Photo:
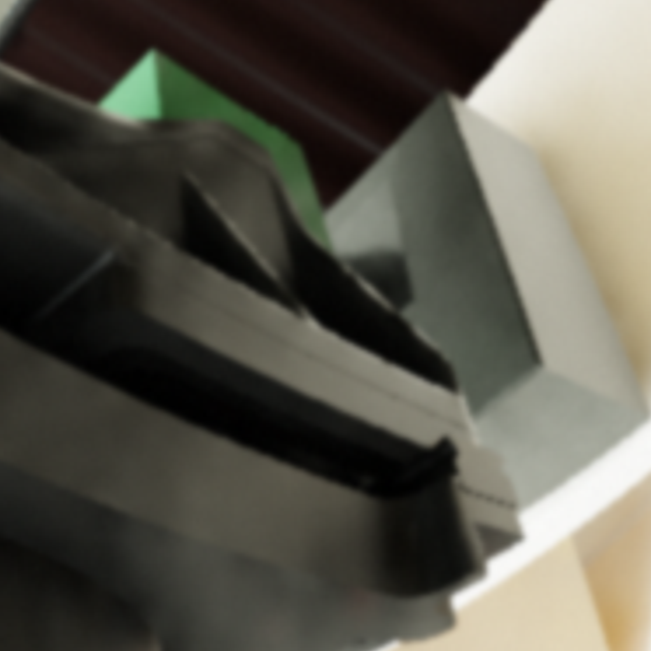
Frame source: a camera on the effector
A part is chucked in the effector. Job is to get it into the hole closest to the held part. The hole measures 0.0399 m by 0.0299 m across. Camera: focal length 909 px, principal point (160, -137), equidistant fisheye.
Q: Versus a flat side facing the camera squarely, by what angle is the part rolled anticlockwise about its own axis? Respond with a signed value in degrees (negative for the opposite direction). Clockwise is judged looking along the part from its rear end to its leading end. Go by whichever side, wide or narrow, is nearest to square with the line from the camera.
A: -31
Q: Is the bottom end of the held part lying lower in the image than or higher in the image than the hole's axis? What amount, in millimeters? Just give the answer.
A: lower, 1.9 mm
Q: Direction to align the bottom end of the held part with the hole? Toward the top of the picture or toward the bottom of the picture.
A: up
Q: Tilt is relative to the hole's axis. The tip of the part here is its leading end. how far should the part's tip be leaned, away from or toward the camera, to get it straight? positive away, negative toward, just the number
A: -10°
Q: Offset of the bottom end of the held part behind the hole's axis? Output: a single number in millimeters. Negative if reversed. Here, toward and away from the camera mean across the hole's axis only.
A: -9.0
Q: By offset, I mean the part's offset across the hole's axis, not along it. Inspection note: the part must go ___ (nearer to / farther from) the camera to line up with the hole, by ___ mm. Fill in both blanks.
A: Farther from, 9.0 mm
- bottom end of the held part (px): (270, 244)
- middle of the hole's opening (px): (352, 278)
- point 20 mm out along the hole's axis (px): (278, 238)
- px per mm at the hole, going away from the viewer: 2.3
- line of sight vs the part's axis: 56°
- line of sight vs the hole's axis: 61°
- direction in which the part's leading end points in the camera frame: [0.77, 0.59, 0.26]
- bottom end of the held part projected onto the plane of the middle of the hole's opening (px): (367, 296)
